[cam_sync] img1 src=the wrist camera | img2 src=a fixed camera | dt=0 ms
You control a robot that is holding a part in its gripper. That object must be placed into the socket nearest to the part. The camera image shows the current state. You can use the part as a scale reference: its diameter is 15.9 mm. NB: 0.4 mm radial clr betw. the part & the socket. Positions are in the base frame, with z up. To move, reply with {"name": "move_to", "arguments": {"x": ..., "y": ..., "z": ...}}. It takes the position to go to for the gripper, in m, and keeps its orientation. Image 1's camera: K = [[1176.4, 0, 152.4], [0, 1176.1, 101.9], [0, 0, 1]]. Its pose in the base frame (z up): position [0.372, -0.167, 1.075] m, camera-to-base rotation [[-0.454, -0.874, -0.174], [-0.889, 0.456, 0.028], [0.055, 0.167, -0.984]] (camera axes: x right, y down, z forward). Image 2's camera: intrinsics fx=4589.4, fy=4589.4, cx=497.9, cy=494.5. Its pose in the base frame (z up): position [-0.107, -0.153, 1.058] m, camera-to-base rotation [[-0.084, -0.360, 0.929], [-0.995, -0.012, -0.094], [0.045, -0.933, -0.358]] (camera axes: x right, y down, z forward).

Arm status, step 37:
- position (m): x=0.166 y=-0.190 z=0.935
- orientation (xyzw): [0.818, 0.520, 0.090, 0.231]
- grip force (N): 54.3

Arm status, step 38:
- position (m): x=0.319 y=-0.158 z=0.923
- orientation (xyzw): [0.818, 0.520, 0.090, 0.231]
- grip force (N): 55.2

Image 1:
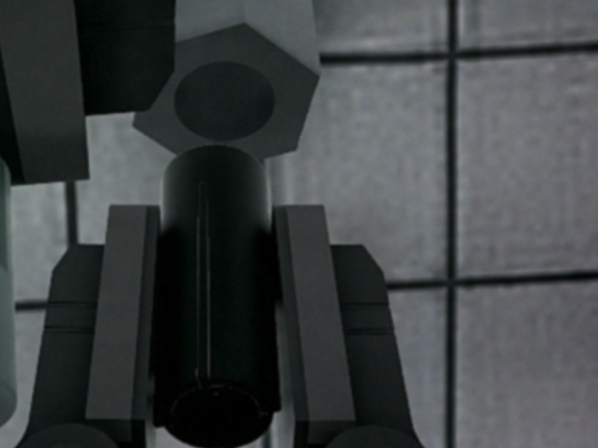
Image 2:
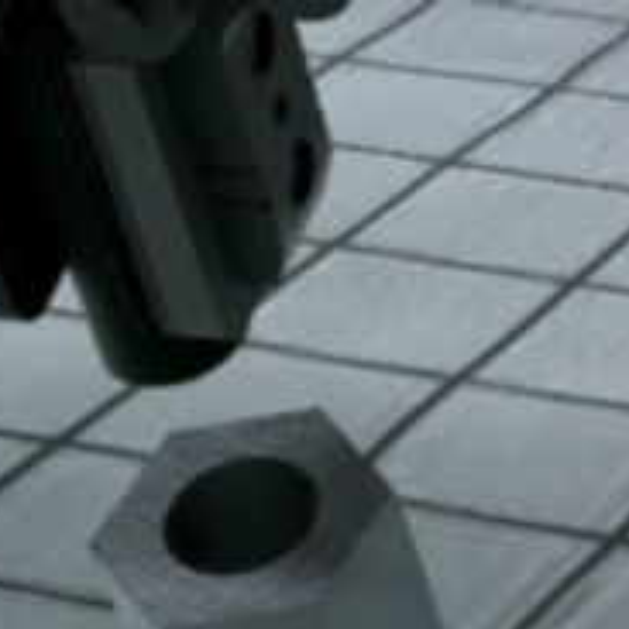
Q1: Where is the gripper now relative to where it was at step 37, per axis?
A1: x=0.153 y=0.032 z=-0.012
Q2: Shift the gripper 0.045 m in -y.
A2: {"name": "move_to", "arguments": {"x": 0.319, "y": -0.203, "z": 0.923}}
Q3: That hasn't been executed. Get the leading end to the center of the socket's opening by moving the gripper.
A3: {"name": "move_to", "arguments": {"x": 0.325, "y": -0.165, "z": 0.901}}
